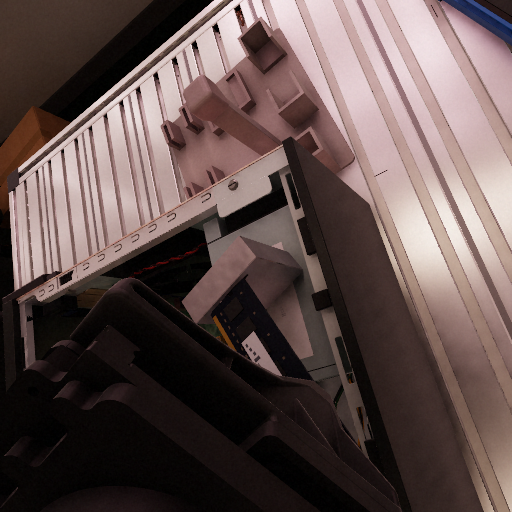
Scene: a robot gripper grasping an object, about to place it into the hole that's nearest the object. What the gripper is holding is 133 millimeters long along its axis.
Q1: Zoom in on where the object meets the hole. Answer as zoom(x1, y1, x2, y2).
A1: zoom(150, 250, 310, 410)
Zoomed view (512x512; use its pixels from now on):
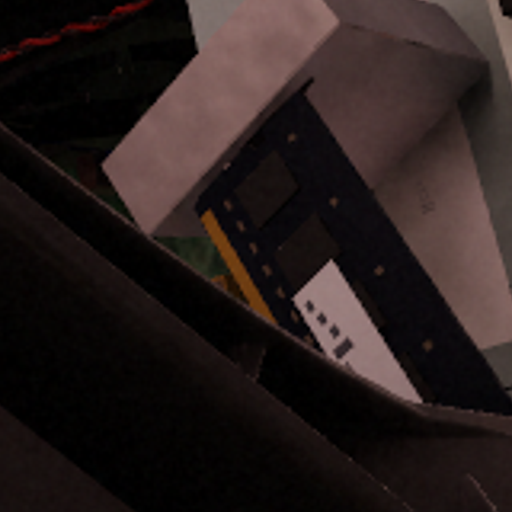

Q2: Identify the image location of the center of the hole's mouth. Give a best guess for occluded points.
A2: [257, 138]

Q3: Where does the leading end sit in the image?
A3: [246, 148]

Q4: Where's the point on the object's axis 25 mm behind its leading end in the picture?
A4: [315, 259]

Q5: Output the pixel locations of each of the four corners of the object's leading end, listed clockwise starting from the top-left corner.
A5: [298, 89], [303, 91], [196, 204], [191, 204]

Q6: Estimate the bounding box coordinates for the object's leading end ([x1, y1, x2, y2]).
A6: [191, 89, 303, 204]

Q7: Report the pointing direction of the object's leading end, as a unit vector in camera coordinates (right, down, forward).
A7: [-0.50, -0.68, 0.53]

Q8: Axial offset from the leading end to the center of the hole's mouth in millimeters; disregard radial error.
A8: 1.4 mm

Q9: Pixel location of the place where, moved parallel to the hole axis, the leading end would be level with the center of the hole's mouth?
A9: [242, 142]

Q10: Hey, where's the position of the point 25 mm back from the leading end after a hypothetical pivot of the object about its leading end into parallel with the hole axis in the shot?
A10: [323, 257]

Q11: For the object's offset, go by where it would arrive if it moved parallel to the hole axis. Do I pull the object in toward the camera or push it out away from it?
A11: Push it out away from the camera, 2.3 mm.

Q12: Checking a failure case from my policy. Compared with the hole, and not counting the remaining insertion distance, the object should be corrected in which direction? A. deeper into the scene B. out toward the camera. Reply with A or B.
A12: A

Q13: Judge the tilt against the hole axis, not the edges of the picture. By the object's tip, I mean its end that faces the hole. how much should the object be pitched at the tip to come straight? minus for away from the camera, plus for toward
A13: +3°

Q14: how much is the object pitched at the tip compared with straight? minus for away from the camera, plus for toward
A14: -3°

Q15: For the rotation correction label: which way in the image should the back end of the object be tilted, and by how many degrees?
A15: Right, 3°

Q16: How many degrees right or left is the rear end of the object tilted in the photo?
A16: 3° left.
